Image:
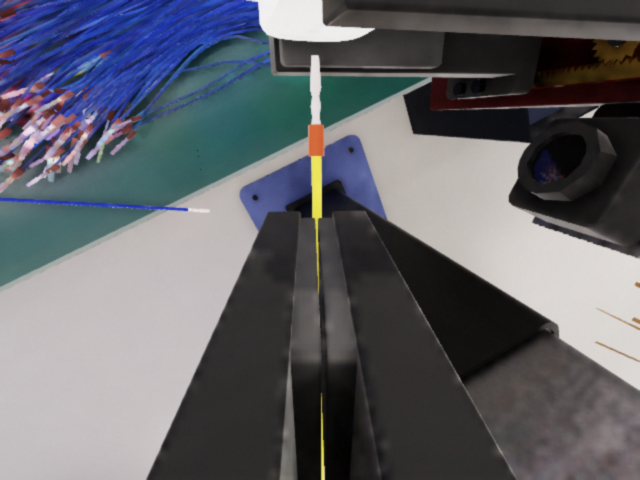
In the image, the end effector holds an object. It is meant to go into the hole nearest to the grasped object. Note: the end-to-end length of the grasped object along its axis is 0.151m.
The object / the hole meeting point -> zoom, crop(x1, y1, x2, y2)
crop(220, 0, 450, 230)
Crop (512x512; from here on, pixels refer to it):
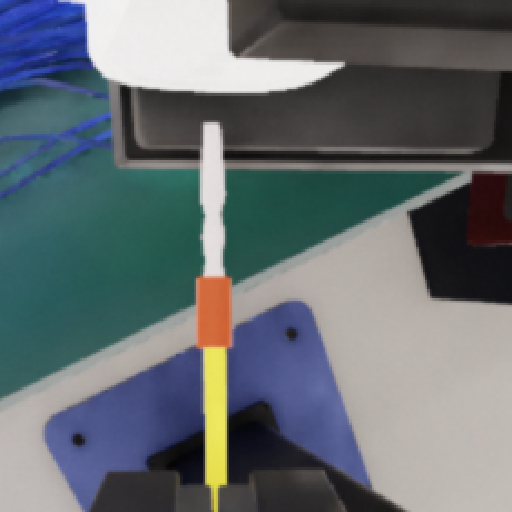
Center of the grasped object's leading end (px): (211, 125)
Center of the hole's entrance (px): (211, 74)
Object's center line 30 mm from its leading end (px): (216, 486)
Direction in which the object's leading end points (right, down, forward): [-0.01, -0.98, -0.22]
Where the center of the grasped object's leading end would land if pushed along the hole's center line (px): (210, 76)
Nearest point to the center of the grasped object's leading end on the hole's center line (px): (212, 124)
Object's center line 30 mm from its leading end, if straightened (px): (217, 475)
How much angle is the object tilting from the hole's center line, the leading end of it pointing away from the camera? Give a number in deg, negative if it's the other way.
+9
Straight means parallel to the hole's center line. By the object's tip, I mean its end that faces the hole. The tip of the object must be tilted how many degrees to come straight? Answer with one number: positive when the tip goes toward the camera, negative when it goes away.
+9°
